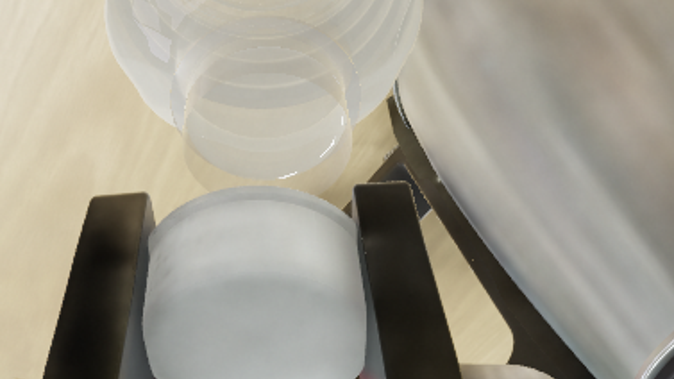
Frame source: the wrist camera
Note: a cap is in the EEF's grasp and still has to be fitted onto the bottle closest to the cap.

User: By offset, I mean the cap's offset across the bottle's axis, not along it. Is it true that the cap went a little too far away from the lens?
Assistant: Yes
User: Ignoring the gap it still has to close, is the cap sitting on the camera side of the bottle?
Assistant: No
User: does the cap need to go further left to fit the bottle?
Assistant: no
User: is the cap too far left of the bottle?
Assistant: yes
